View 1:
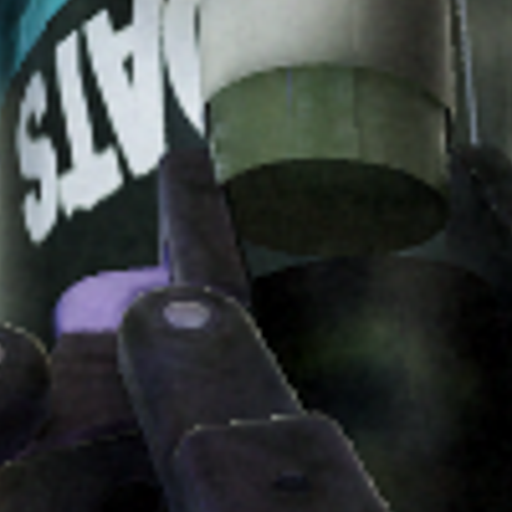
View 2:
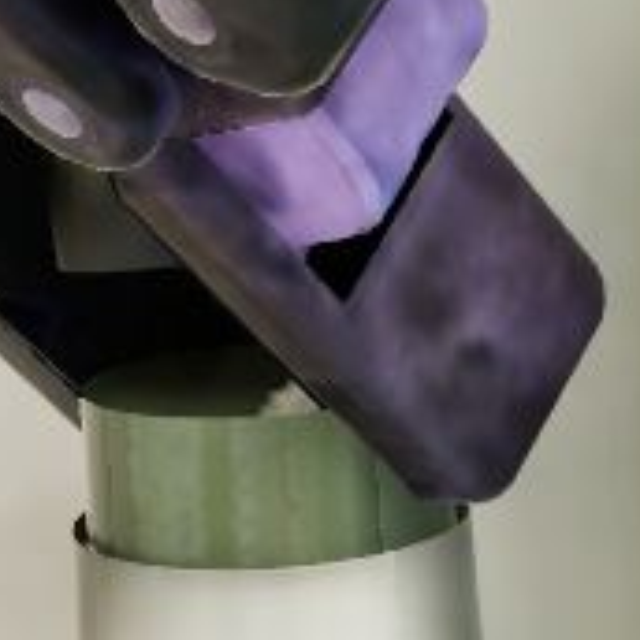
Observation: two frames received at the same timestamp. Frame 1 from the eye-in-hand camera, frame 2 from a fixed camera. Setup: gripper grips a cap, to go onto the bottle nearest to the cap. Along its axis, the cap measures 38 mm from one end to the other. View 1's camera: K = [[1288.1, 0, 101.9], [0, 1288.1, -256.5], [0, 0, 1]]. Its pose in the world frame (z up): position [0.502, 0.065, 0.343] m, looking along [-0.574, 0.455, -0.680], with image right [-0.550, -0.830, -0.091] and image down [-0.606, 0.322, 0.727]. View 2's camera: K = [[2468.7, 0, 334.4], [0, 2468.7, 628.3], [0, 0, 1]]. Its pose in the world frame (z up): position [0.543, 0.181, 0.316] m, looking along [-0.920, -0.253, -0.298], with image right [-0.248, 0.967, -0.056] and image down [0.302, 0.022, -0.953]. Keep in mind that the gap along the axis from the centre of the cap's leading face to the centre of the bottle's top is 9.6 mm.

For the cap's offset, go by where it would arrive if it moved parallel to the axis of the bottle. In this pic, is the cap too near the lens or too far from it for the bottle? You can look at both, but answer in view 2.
Too far

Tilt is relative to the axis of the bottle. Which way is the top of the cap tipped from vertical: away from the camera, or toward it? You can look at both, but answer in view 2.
away

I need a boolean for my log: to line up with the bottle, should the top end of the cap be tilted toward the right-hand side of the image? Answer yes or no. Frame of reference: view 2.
yes

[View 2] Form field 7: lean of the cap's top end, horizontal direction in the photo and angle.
Left, 4°

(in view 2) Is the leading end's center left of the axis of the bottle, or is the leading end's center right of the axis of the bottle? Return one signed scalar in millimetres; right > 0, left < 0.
0.6
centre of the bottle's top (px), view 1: (328, 211)
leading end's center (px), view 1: (354, 309)
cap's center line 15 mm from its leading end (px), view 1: (376, 458)
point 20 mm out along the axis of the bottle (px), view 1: (333, 398)
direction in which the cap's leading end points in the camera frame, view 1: [-0.01, -0.72, 0.69]
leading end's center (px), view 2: (260, 239)
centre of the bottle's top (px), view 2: (262, 377)
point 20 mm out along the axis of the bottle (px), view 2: (244, 104)
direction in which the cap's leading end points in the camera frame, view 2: [0.13, 0.96, 0.23]
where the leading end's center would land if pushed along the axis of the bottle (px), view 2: (269, 365)
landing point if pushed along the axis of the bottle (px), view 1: (351, 225)

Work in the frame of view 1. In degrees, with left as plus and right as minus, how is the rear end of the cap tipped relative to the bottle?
-6°
